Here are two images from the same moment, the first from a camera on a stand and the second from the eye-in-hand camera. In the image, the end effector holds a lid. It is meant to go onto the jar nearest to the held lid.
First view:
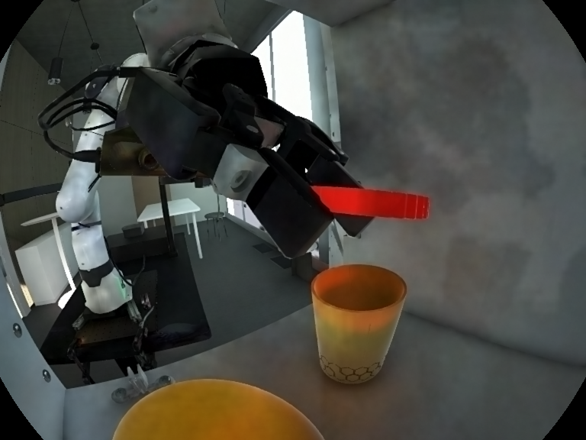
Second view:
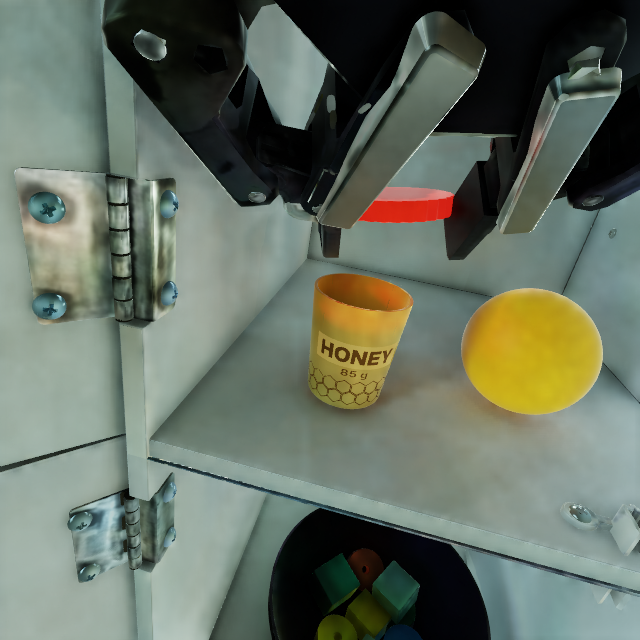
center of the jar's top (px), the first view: [359, 283]
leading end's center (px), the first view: [364, 211]
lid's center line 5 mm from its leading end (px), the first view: [365, 198]
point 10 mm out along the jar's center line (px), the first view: [360, 264]
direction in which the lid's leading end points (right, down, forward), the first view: [-0.06, 0.99, 0.12]
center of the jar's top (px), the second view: [363, 290]
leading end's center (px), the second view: [390, 212]
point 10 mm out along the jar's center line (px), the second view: [368, 269]
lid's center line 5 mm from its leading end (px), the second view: [391, 199]
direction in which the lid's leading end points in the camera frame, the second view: [0.01, 0.91, 0.41]
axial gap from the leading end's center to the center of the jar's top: 35.3 mm
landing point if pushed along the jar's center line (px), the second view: [372, 289]
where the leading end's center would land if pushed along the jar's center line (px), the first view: [361, 289]

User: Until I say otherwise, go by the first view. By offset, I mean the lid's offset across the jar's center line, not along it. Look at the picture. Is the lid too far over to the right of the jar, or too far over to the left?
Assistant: right

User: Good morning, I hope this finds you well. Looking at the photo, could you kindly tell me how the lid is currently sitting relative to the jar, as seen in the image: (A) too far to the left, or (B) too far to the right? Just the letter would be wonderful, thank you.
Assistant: B

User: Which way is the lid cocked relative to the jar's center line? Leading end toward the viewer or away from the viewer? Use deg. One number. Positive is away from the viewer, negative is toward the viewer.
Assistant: -8

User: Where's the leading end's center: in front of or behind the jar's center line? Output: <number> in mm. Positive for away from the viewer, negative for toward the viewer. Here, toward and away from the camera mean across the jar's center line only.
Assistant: -5.3

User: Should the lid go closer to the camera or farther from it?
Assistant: Farther

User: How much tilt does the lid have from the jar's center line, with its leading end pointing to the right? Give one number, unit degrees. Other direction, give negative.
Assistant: -5

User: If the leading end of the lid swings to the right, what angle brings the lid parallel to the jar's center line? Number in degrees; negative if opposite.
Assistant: +5
